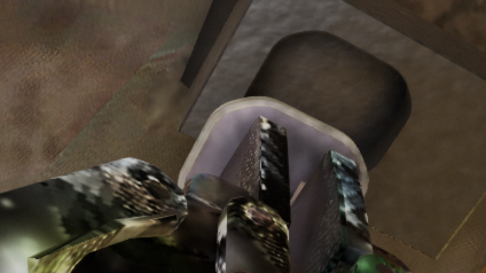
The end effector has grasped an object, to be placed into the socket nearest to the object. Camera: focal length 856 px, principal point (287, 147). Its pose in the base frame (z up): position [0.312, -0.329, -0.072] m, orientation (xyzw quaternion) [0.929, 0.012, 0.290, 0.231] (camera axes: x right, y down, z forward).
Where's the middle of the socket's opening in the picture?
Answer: (327, 107)
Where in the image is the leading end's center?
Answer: (272, 180)
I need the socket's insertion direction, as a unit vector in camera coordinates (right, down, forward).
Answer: [0.00, -0.43, 0.90]
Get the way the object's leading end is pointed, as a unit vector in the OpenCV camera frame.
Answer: [-0.11, -0.33, 0.94]
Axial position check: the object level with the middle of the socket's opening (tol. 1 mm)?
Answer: no
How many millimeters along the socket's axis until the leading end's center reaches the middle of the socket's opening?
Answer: 38.4 mm
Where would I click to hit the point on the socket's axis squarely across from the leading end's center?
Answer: (334, 172)
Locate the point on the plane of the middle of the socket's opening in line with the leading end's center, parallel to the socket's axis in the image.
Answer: (274, 114)
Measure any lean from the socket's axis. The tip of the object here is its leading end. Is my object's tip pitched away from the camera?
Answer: Yes.
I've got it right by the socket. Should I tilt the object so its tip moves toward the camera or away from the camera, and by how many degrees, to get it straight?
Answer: Tip toward the camera, 5°
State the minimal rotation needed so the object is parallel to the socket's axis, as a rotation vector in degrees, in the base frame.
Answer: [6, -5, 4]
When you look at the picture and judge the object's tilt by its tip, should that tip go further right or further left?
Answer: The tip should go further right.
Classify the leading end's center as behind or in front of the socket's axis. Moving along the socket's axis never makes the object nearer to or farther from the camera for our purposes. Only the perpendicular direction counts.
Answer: behind
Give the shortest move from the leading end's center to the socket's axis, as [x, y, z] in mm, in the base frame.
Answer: [11.4, 4.3, 7.3]
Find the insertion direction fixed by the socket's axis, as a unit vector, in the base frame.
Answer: [0.54, 0.00, -0.84]
